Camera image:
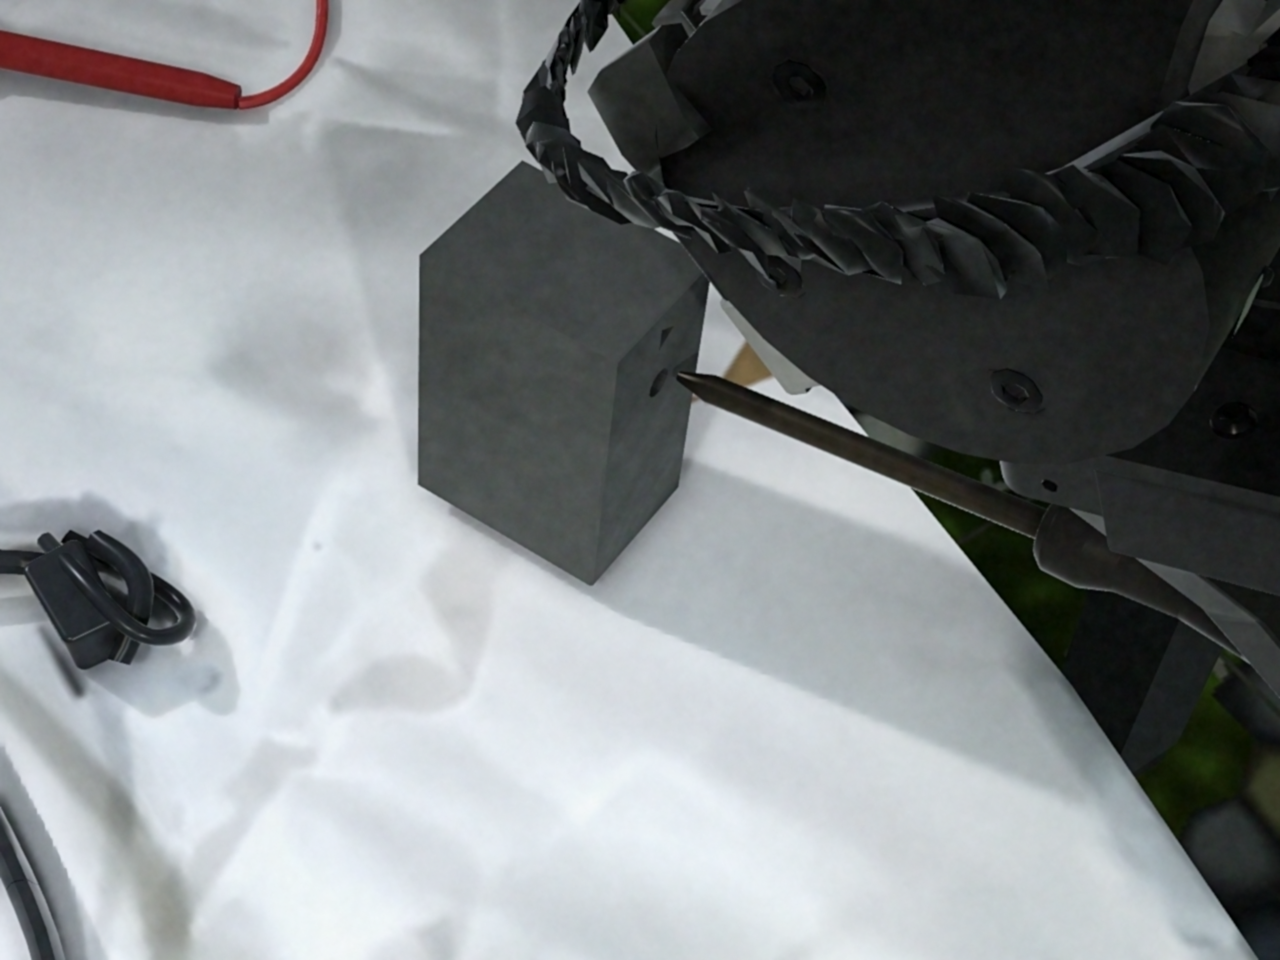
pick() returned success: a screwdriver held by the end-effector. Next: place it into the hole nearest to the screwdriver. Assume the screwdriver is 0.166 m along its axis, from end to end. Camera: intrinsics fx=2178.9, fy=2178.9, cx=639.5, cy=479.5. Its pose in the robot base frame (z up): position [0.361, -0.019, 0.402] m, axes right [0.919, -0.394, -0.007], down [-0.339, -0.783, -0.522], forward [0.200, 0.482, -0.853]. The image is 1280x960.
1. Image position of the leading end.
[678, 376]
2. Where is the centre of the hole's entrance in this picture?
[658, 382]
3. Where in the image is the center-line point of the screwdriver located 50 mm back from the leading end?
[907, 469]
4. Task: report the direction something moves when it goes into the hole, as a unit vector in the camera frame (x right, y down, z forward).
[-0.83, -0.47, 0.29]
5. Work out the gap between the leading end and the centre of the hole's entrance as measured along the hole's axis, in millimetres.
2.2 mm
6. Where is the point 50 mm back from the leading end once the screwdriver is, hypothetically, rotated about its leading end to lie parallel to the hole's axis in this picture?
[900, 497]
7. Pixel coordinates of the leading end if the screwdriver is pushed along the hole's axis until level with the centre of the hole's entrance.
[669, 370]
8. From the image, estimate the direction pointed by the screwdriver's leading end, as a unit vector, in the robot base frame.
[-0.58, 0.81, -0.13]
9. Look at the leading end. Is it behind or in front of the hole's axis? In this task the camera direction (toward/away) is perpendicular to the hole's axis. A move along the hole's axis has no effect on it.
Behind
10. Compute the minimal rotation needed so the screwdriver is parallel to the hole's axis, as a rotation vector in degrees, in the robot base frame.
[6, 4, -2]
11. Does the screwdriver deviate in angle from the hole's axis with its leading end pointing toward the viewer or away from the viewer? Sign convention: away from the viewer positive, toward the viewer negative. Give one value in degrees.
5
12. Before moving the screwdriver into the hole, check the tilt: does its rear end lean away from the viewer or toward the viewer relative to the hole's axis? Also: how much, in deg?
Toward, 5°
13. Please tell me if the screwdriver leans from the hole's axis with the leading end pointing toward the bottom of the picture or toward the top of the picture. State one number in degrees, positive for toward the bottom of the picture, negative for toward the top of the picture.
6
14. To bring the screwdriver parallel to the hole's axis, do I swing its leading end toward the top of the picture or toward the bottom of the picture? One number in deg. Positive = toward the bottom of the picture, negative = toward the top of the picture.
-6
